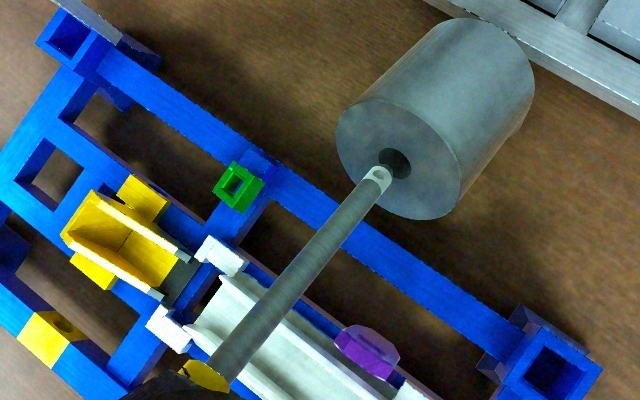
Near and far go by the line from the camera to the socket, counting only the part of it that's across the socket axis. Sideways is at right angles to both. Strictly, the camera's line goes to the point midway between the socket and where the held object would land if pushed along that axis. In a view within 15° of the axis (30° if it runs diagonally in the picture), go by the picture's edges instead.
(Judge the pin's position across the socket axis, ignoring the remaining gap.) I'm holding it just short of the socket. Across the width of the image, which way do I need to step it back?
To the right.
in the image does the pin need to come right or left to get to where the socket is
right
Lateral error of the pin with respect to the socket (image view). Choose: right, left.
Left
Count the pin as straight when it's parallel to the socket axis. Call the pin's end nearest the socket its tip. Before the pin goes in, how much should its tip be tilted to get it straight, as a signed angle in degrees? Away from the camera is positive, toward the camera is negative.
-9.4°
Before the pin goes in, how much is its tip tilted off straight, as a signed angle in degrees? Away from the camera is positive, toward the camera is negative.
+9.4°
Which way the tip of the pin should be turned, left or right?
It should be turned to the right.
